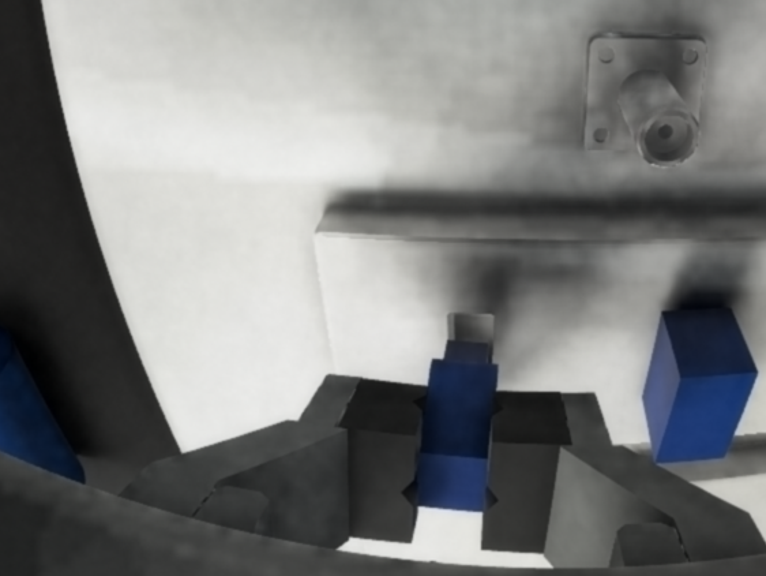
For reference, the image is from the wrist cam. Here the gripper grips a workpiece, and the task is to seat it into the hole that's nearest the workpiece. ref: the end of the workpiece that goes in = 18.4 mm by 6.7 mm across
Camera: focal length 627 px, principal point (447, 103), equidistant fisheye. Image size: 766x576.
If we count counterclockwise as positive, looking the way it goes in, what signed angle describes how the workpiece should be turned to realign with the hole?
4°
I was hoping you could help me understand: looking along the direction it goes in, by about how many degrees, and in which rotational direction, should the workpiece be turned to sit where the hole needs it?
4° counterclockwise
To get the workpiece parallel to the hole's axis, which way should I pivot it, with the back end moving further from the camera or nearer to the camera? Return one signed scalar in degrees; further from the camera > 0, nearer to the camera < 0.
16
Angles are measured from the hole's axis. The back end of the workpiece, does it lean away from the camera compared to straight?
No
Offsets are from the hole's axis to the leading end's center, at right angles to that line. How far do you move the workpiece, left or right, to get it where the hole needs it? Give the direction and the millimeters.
1 mm right
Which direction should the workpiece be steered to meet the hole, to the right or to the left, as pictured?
It should be steered to the right.
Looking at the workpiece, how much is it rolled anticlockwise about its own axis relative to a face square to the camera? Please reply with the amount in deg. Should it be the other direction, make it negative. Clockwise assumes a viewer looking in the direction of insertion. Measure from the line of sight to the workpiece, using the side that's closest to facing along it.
1
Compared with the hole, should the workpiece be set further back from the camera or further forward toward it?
Further forward
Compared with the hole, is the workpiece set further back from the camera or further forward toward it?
Further back
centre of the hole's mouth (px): (470, 356)
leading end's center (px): (463, 389)
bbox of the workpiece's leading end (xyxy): [440, 339, 488, 434]
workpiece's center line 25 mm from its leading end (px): (452, 483)
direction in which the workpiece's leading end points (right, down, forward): [0.08, -0.09, 0.99]
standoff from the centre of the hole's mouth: 6 mm
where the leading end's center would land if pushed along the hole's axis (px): (466, 366)
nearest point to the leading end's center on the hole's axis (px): (468, 379)
